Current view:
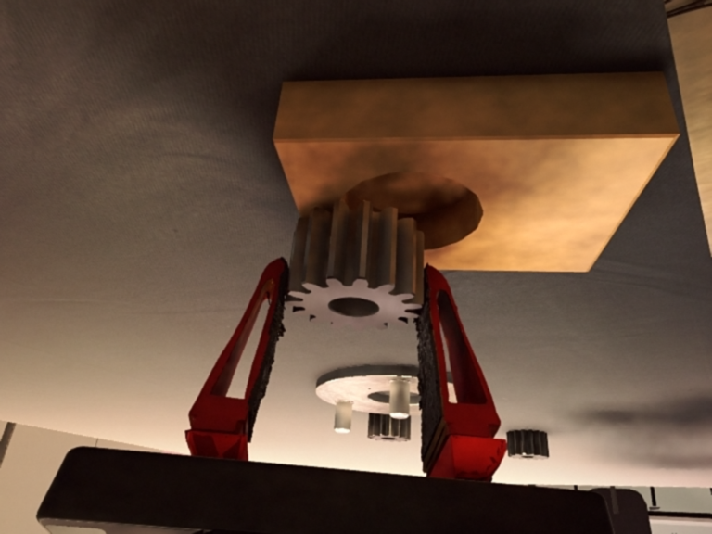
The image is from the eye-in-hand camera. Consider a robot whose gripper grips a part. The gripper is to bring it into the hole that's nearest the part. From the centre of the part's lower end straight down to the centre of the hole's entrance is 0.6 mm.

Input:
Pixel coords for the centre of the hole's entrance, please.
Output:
(409, 216)

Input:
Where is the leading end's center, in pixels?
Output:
(358, 235)

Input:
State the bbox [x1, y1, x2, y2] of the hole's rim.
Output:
[337, 172, 482, 250]

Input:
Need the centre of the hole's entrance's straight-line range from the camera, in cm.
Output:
16.0 cm

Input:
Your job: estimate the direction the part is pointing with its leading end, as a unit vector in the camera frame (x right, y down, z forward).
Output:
[0.06, -0.89, 0.45]

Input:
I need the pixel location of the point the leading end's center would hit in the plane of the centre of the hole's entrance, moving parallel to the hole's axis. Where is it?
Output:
(358, 234)

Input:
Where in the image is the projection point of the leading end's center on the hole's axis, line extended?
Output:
(409, 218)

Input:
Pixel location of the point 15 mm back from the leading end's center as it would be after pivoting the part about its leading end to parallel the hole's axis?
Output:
(355, 276)

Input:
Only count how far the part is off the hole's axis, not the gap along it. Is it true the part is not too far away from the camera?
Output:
No

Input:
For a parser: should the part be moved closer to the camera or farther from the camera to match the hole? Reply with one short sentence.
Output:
It should be moved closer to the camera.
